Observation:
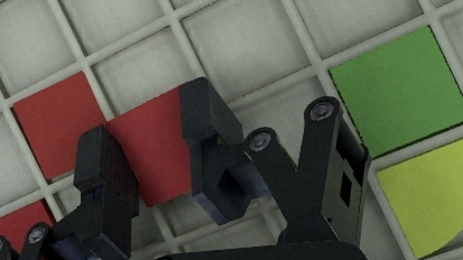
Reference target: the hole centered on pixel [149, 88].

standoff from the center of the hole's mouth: 15 mm
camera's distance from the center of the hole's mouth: 19.8 cm
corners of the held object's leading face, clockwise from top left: (107, 120), (190, 79), (235, 169), (151, 205)
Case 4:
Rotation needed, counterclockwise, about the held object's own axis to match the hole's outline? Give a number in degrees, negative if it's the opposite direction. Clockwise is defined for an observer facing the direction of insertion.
-1
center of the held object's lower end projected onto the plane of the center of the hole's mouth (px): (181, 133)
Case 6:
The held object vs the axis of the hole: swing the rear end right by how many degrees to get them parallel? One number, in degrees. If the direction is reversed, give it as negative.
3
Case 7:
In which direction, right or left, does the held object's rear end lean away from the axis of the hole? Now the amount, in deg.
3 deg left
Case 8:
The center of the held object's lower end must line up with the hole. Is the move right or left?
left
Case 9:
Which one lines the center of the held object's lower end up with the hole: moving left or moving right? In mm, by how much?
9 mm left
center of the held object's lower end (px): (170, 144)
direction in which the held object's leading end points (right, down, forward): [0.37, -0.22, 0.91]
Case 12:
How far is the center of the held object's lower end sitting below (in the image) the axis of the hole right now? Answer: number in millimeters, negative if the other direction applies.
13
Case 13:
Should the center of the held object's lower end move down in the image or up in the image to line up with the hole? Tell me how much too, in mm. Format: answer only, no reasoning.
13 mm up
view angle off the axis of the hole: 16 deg
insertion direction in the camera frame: [0.31, -0.18, 0.93]
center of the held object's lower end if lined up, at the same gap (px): (135, 95)
